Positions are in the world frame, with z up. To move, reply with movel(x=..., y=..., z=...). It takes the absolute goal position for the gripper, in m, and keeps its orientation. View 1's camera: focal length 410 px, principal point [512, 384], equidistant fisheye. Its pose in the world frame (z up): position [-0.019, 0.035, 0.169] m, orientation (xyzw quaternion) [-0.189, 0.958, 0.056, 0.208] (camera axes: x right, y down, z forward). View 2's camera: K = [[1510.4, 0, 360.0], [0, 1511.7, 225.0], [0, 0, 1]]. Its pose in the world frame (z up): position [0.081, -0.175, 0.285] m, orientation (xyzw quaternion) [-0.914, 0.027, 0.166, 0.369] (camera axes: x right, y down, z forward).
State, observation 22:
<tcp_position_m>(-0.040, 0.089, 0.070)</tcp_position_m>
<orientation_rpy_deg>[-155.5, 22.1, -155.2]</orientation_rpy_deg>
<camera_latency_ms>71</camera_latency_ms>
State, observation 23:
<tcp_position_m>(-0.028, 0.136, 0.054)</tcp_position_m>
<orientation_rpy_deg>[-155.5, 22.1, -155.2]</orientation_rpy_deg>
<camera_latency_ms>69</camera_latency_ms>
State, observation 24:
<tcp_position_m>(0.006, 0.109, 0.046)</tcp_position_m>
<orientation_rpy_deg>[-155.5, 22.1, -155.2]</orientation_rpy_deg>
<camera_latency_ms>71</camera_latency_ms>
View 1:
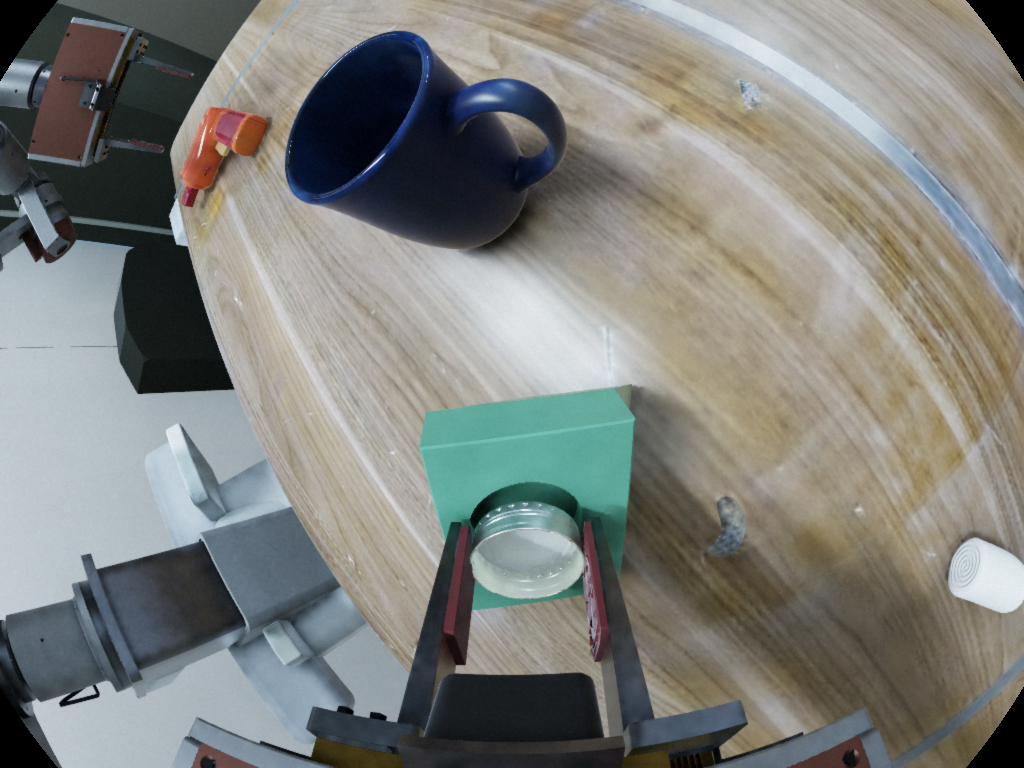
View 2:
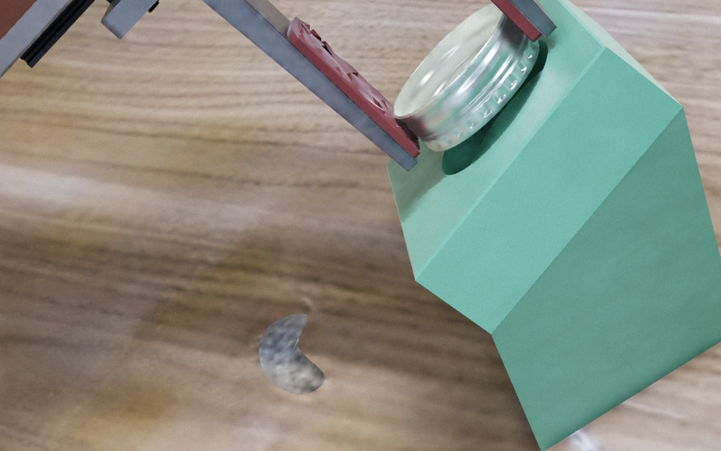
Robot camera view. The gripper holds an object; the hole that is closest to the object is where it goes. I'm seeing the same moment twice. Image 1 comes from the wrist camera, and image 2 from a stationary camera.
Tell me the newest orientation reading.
[-155.5, 22.1, -155.2]
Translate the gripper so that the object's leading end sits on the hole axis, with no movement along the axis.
movel(x=0.007, y=0.105, z=0.047)
